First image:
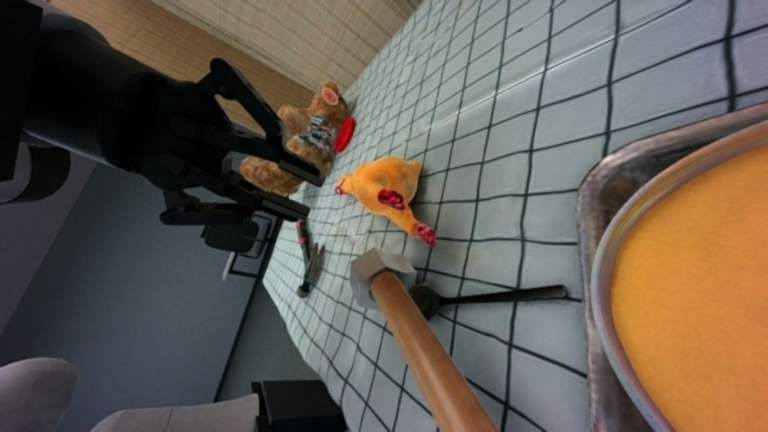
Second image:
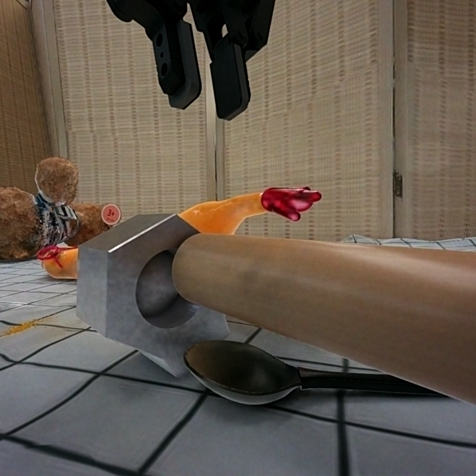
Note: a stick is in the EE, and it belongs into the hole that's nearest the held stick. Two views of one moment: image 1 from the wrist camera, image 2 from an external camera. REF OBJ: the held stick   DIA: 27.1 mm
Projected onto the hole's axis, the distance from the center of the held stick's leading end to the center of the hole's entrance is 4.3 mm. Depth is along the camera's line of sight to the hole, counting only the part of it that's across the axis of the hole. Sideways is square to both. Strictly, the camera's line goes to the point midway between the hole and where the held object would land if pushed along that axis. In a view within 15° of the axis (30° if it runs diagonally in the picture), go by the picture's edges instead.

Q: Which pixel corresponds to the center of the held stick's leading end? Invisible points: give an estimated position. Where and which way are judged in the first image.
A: (384, 283)
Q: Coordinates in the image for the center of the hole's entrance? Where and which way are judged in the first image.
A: (383, 290)
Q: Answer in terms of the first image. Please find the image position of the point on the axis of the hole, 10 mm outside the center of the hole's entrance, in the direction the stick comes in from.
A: (387, 297)
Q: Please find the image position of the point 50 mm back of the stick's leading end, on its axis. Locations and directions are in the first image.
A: (408, 325)
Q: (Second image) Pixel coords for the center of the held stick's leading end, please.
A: (201, 267)
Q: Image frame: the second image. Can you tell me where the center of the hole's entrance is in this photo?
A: (173, 288)
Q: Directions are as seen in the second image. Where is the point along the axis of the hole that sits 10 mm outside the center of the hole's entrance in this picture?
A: (188, 292)
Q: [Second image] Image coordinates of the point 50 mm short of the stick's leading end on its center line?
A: (307, 290)
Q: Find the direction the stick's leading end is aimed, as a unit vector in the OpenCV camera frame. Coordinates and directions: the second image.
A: [-0.66, -0.05, 0.75]
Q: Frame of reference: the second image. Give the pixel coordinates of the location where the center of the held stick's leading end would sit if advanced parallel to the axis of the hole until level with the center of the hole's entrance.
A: (194, 266)
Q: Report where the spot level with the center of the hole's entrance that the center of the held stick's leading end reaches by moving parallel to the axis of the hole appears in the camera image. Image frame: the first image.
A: (382, 280)
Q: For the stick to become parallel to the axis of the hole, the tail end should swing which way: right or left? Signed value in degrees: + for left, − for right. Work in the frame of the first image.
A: 0.4
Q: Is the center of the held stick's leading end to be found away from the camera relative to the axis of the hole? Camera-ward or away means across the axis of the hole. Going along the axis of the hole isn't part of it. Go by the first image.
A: no
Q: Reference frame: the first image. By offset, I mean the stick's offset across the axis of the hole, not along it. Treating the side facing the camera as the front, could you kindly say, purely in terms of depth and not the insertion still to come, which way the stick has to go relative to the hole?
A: Toward the back
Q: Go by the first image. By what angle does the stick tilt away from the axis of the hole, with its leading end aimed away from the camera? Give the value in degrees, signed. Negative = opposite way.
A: -0.9
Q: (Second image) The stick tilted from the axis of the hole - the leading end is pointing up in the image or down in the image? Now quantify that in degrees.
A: up, 1.0°
